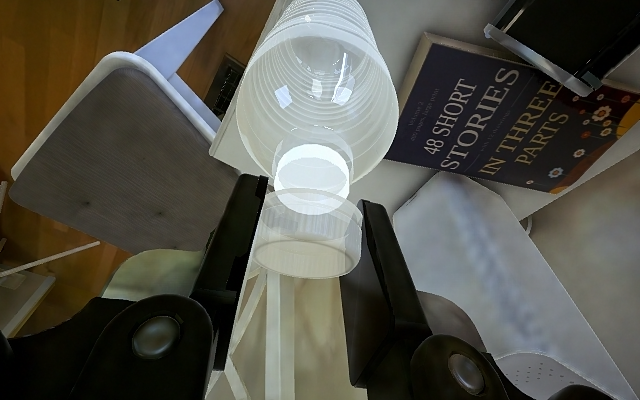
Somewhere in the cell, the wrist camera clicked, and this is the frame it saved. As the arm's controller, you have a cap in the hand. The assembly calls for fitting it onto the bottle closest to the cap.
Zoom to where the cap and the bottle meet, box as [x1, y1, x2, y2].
[230, 130, 380, 280]
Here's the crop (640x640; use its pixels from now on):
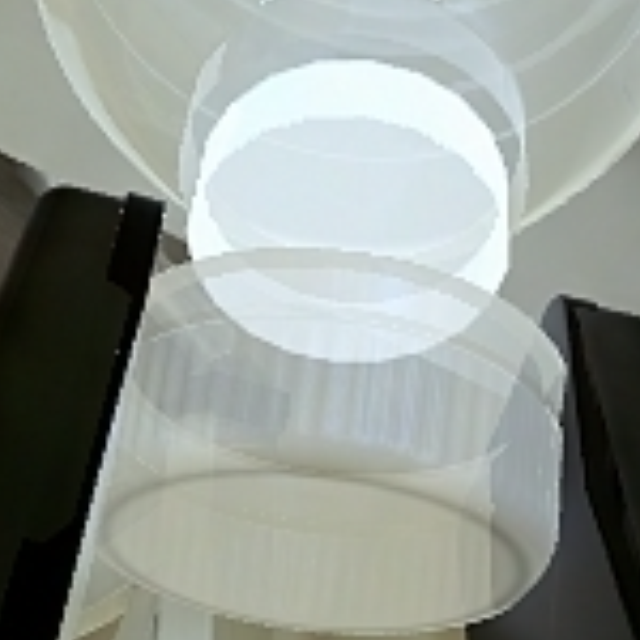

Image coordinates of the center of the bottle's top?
[348, 250]

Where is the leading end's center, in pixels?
[334, 380]

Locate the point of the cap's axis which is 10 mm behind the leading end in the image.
[315, 537]

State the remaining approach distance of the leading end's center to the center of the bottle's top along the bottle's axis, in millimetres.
12.4 mm

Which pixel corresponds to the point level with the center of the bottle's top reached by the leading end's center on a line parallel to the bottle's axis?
[346, 247]

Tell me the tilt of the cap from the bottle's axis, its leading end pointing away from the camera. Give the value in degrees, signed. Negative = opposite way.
-15

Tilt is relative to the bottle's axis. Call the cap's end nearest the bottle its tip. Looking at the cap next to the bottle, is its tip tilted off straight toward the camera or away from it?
Its tip is tilted off toward the camera.

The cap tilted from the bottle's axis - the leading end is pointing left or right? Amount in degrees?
1° right
